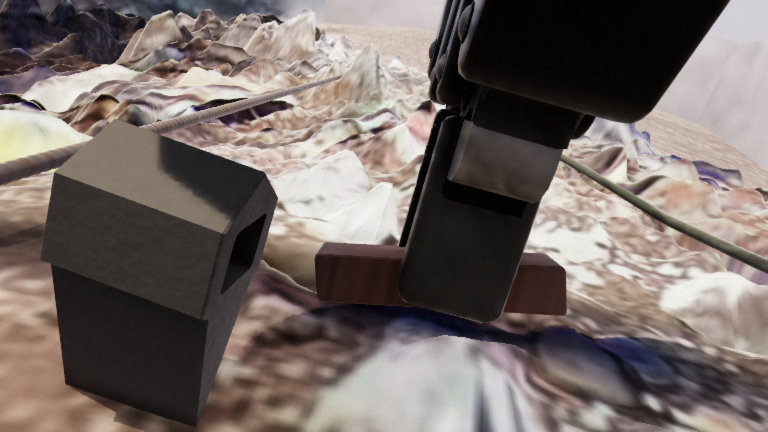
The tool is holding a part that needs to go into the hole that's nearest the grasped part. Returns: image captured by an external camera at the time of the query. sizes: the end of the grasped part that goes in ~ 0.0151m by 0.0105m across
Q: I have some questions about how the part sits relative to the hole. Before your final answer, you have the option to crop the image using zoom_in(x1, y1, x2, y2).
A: zoom_in(180, 22, 590, 432)
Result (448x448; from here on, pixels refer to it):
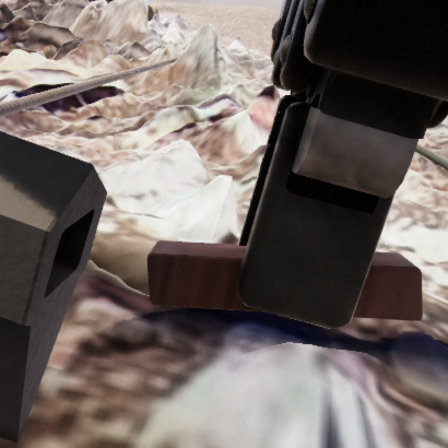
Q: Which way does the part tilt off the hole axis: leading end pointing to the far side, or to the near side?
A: Far side
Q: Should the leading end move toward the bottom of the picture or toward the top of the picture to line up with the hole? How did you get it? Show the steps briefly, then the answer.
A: Leading end at (150, 270), hole at (70, 251)
Gap along the axis ≈ 16.5 mm
Pushed straight in, it lands at (74, 242)
Its miss has a component of 9.0 px toward the top of the picture
Scale that way ≈ 4.98 px/mm
Offset = 9.0 / 4.98 = 1.8 mm
Answer: Down
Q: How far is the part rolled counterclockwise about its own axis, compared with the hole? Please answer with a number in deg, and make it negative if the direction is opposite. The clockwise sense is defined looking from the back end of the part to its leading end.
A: -7
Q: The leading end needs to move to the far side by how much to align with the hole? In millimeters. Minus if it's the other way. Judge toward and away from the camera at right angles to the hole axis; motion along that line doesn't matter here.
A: -0.1
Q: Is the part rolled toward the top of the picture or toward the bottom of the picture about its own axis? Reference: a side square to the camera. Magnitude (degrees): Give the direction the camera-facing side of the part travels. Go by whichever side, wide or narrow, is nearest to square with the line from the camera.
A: Down, 14 degrees
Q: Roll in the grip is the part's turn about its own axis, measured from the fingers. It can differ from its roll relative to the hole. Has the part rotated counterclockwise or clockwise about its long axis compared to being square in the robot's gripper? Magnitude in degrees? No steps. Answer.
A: Clockwise, 5 degrees
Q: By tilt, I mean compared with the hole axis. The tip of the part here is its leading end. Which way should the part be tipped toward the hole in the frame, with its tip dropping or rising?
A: rising
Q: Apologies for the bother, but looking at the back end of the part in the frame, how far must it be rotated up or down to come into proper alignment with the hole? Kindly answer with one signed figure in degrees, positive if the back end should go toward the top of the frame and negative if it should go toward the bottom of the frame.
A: -17°
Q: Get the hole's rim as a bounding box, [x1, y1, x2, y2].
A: [42, 207, 95, 300]
